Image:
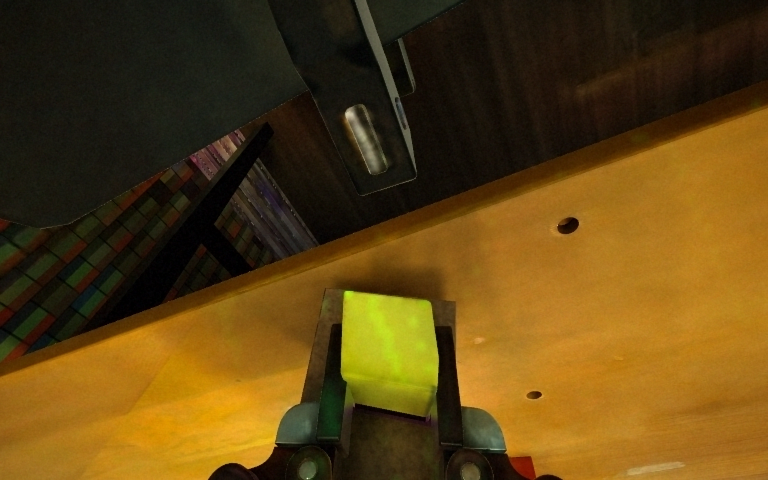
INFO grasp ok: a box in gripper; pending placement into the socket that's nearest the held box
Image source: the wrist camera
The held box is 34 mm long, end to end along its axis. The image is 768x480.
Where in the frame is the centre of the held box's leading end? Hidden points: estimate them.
(388, 371)
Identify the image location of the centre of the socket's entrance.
(389, 374)
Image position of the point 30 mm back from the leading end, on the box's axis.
(387, 341)
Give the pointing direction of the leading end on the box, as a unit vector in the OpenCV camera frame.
[0.02, 0.59, 0.81]
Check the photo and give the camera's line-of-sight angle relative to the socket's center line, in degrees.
13 degrees
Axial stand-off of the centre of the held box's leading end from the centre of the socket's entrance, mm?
Hard to tell from nearly end-on: probably 3 to 20 mm. A side view would settle it.
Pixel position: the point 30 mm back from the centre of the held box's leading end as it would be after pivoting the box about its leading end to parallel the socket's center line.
(388, 348)
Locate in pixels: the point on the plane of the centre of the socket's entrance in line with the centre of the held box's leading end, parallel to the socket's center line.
(388, 375)
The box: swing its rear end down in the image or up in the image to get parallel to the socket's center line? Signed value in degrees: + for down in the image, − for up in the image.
4
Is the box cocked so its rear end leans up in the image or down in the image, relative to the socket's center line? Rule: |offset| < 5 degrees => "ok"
ok
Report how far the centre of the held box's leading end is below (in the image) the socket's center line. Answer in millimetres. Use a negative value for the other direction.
0
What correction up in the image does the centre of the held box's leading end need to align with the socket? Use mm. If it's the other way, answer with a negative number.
0
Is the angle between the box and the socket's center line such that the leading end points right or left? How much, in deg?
right, 1 degree
